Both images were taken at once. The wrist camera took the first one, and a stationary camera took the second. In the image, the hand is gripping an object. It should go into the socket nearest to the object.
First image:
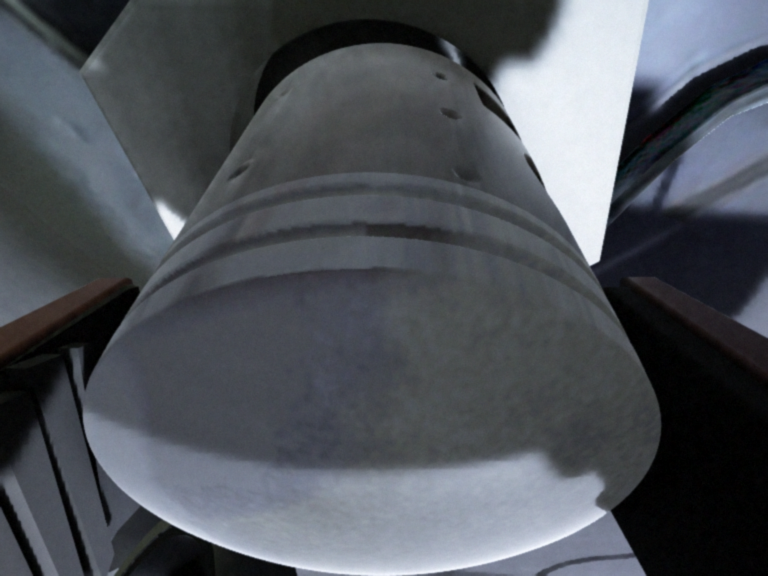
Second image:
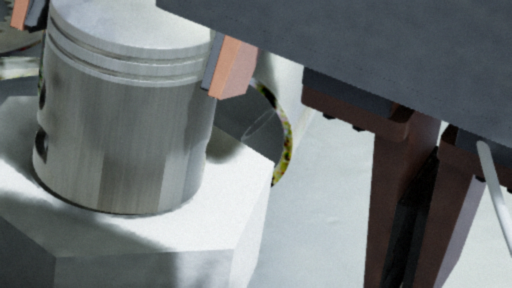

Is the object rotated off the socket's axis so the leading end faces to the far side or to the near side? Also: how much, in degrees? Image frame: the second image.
0 degrees
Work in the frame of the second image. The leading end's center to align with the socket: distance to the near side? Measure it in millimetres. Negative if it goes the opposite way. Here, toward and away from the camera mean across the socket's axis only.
-3.2
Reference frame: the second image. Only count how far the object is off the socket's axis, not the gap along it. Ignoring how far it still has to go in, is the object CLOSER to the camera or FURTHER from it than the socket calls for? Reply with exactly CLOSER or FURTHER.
CLOSER
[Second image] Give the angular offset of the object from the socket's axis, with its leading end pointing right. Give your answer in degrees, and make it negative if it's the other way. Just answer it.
-1
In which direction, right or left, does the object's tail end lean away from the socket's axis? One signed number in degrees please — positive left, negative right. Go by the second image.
-1
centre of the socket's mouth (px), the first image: (371, 179)
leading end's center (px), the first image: (382, 195)
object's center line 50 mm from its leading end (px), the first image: (374, 398)
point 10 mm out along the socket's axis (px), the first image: (368, 204)
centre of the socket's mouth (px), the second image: (114, 166)
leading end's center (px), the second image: (118, 166)
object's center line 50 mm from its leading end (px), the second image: (137, 33)
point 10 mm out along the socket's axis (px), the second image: (117, 141)
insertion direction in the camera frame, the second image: [-0.14, 0.85, 0.50]
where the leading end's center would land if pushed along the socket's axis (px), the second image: (117, 171)
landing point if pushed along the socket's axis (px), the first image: (382, 190)
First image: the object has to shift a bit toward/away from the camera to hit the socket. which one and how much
toward, 2.2 mm
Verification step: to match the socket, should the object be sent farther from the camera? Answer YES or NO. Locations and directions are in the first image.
NO
